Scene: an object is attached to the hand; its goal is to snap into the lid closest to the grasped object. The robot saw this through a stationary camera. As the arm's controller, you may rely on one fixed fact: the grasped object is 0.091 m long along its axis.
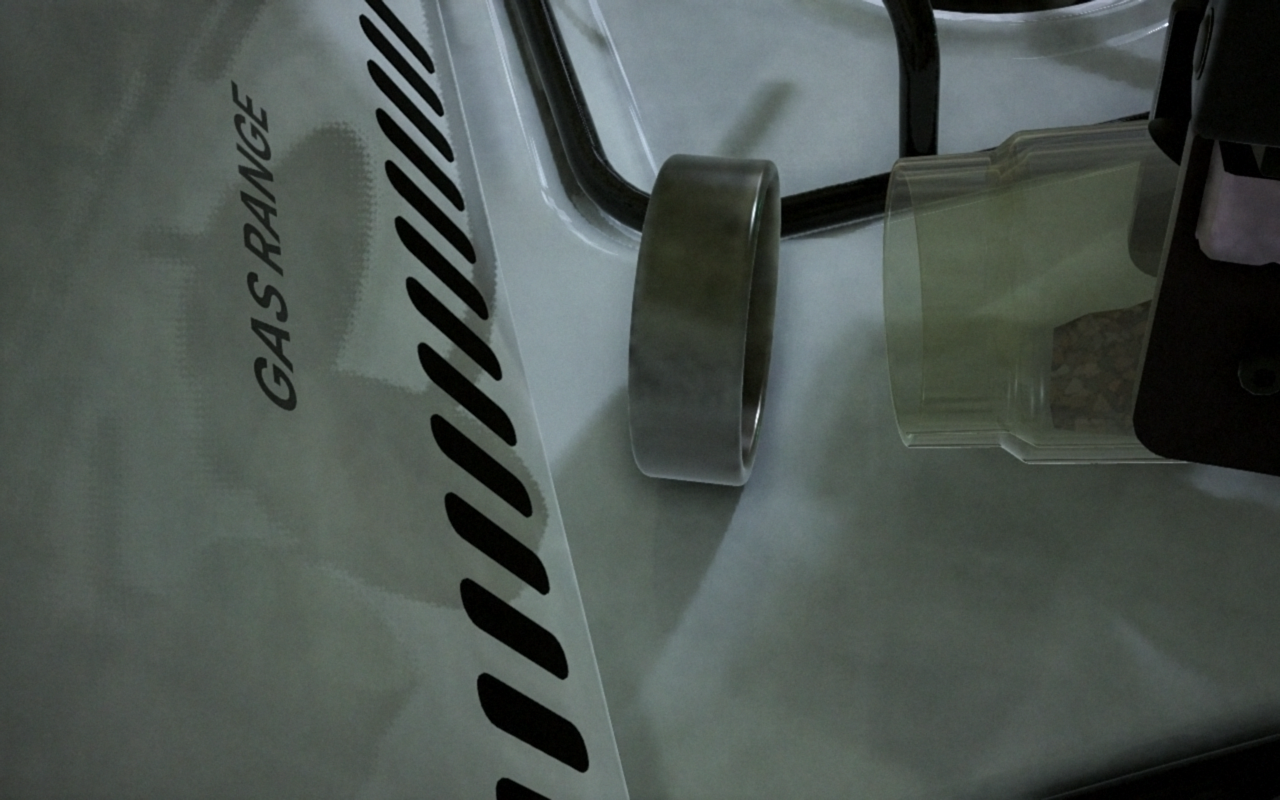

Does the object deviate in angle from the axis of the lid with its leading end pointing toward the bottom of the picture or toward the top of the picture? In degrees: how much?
7° down
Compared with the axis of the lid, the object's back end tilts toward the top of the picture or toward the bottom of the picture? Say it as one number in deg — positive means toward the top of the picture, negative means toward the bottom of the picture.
7
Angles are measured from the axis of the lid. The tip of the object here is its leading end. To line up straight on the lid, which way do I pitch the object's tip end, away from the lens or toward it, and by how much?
Toward the lens, 8°
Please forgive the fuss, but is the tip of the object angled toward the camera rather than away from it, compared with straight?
No
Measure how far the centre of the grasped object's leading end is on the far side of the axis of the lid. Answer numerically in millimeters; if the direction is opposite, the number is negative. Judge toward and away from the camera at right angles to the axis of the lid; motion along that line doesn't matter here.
0.4
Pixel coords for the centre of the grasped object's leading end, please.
(904, 304)
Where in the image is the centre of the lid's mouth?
(761, 324)
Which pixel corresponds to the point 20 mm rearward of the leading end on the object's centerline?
(1062, 296)
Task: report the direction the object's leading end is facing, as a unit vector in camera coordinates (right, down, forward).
[-0.95, 0.03, 0.32]
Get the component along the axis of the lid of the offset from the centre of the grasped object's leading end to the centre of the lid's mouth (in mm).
18.5
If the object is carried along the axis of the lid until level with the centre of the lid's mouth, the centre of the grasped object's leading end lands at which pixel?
(764, 292)
